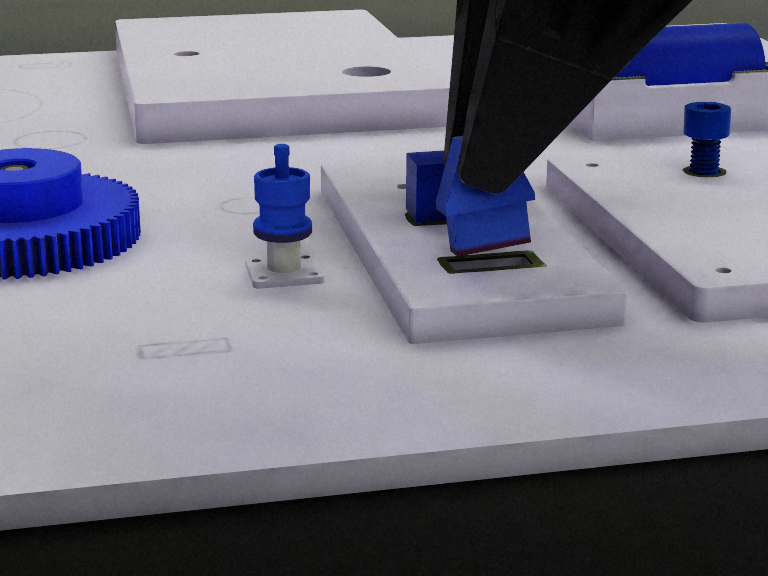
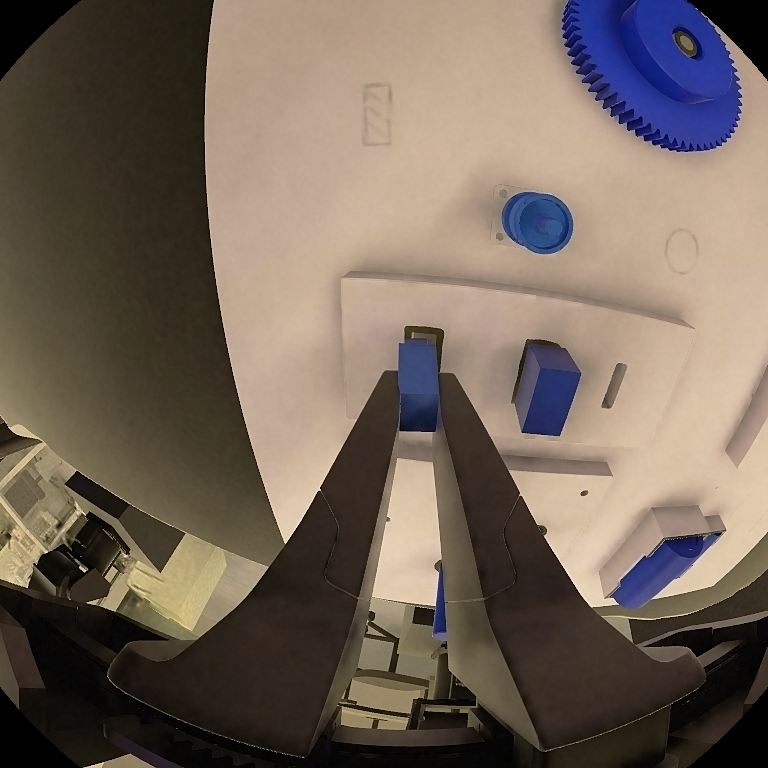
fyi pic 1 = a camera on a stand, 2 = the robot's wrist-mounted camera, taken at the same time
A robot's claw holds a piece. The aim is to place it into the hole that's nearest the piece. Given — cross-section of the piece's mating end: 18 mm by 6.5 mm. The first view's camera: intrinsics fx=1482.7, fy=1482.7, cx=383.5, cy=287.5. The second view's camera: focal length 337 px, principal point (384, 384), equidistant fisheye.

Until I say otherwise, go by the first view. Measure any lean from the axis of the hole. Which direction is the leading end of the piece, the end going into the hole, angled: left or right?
right

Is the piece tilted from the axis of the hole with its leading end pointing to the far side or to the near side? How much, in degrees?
Near side, 5.1 degrees

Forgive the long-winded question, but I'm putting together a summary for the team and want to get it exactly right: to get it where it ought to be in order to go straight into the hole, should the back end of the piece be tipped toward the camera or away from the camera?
Toward
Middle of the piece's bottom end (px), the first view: (490, 246)
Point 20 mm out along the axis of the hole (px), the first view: (491, 180)
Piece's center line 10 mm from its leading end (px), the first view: (485, 205)
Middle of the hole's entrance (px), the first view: (489, 261)

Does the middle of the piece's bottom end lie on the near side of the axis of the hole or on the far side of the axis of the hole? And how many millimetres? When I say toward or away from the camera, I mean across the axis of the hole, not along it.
Near side, 1.8 mm
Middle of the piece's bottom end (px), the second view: (414, 367)

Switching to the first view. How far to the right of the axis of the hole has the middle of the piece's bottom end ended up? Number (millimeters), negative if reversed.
0.1

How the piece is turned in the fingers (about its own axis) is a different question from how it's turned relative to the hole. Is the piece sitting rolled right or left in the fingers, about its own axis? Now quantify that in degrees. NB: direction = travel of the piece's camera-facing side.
Right, 1.6 degrees
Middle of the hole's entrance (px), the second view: (421, 362)
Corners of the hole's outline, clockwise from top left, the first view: (445, 259), (524, 253), (534, 264), (453, 270)

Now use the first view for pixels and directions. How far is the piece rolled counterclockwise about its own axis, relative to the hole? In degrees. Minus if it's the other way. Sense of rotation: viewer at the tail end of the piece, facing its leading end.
2.5

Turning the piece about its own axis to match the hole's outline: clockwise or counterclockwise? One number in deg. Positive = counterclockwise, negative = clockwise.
-2.5
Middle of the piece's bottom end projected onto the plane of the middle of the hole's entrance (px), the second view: (416, 360)
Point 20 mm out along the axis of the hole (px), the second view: (415, 399)
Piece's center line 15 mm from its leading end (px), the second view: (416, 390)
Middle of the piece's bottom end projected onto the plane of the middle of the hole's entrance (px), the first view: (490, 264)
